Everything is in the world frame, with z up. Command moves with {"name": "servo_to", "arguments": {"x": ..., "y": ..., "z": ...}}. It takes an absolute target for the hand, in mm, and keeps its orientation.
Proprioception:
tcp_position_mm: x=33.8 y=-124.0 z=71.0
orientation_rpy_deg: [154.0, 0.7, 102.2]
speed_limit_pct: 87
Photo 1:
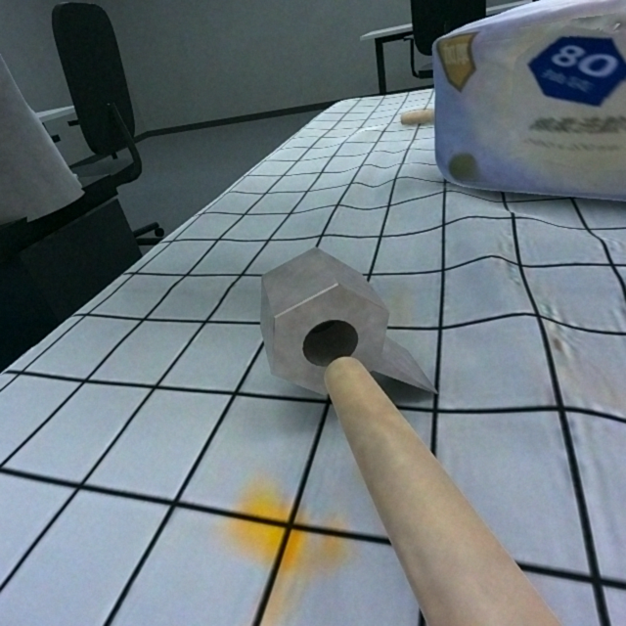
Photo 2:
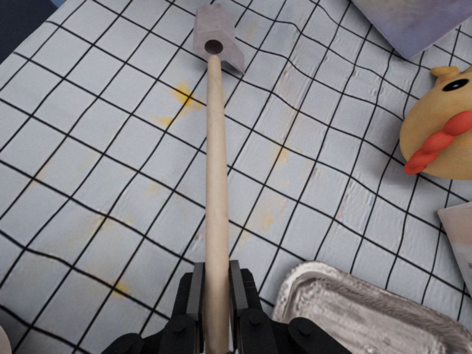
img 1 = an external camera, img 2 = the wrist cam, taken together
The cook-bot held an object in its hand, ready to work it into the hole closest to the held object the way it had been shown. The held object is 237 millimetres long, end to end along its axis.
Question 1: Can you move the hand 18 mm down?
{"name": "servo_to", "arguments": {"x": 33.8, "y": -124.0, "z": 53.0}}
